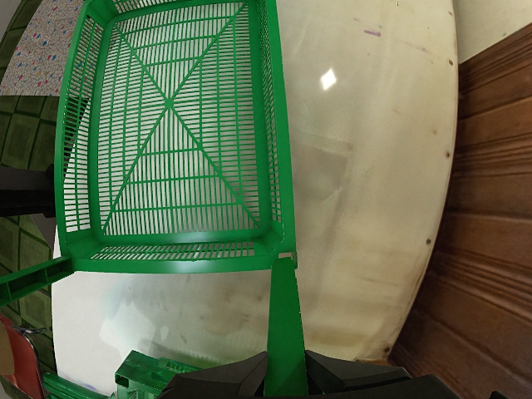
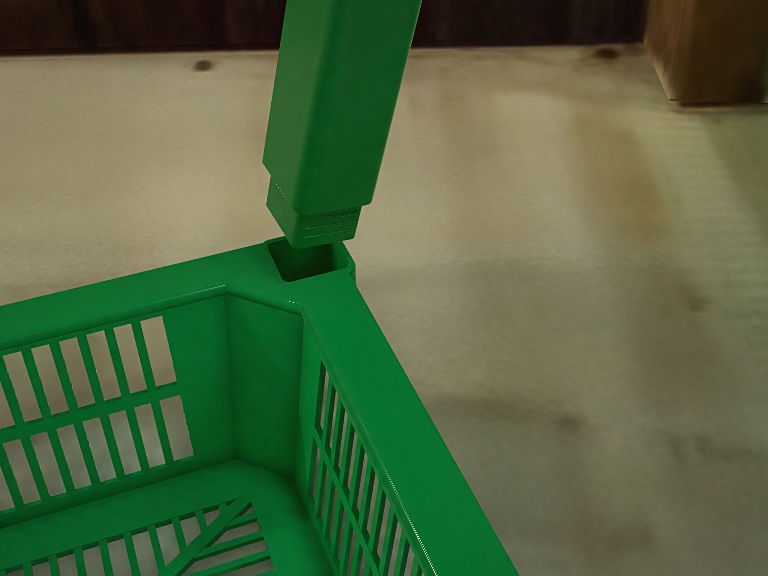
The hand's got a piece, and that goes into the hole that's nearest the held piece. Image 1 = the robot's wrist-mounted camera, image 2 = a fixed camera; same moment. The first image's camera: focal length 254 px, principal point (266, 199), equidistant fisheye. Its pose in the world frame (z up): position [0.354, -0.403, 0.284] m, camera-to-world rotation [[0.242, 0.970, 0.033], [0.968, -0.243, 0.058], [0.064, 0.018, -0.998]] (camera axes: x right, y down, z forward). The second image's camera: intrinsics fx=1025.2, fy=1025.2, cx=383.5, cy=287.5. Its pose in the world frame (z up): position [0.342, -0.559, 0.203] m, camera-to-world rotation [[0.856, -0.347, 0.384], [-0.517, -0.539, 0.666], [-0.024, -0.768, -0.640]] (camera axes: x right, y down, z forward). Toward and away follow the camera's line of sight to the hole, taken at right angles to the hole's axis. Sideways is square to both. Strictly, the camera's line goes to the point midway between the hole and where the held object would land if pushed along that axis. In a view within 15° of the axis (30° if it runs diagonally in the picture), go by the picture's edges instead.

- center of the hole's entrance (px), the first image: (287, 260)
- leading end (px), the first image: (283, 265)
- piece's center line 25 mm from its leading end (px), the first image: (284, 279)
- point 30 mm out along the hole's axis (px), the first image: (292, 270)
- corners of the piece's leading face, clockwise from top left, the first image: (273, 259), (290, 256), (293, 271), (276, 274)
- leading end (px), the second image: (311, 222)
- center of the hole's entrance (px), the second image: (307, 254)
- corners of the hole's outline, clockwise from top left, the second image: (265, 243), (329, 228), (350, 266), (284, 283)
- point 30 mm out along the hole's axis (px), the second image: (297, 146)
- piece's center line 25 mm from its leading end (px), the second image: (329, 130)
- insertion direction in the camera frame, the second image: [0.02, 0.77, 0.64]
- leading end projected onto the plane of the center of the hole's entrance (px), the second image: (315, 267)
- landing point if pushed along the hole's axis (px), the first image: (281, 261)
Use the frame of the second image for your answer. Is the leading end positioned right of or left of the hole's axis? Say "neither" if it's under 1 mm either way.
right
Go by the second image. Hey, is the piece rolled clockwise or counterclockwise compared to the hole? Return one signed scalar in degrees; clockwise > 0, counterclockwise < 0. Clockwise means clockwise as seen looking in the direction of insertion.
-7
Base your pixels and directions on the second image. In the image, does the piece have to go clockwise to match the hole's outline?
Yes.
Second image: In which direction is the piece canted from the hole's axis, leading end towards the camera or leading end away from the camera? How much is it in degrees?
4 degrees away
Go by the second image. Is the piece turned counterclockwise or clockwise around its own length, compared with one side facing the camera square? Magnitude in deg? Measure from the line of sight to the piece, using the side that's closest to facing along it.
32 degrees counterclockwise
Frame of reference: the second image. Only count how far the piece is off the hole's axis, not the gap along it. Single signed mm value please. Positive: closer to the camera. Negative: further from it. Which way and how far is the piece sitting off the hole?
5.2
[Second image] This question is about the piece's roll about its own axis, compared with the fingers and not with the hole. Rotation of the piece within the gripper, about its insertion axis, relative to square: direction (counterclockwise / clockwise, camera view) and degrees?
counterclockwise, 9°
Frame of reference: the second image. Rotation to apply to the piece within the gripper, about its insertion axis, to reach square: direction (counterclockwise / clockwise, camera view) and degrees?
clockwise, 9°
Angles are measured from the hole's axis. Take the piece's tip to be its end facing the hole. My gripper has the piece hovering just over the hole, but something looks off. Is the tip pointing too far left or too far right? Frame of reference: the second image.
Too far left.
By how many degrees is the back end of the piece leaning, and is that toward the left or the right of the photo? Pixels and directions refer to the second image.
13°, toward the right.
